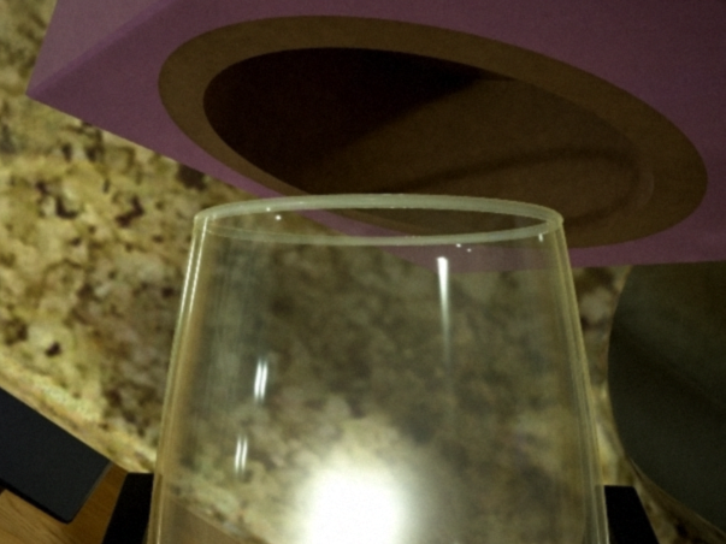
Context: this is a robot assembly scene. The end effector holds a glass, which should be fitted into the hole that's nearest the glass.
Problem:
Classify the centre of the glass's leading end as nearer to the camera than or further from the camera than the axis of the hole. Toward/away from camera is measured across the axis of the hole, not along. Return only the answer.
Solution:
further
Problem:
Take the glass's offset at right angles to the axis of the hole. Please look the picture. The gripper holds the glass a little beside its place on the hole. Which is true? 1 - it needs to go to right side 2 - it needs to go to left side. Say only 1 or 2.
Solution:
1
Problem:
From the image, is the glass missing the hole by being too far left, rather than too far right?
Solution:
Yes
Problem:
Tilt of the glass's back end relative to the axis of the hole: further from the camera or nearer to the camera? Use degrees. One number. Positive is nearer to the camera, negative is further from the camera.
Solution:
-9.5
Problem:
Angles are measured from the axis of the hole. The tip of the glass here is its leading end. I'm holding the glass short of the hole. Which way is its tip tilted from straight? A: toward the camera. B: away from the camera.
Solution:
A
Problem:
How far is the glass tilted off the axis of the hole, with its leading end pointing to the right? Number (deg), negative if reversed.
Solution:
-12.6
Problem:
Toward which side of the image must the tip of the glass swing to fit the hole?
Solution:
Right
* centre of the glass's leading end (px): (376, 220)
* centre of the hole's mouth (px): (419, 162)
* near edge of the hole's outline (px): (448, 60)
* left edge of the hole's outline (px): (205, 115)
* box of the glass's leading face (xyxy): [194, 193, 563, 237]
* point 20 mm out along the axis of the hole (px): (396, 268)
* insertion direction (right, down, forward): [0.23, -0.95, 0.22]
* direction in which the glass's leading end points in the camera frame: [0.00, -1.00, 0.07]
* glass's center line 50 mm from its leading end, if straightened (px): (315, 485)
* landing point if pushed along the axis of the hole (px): (386, 174)
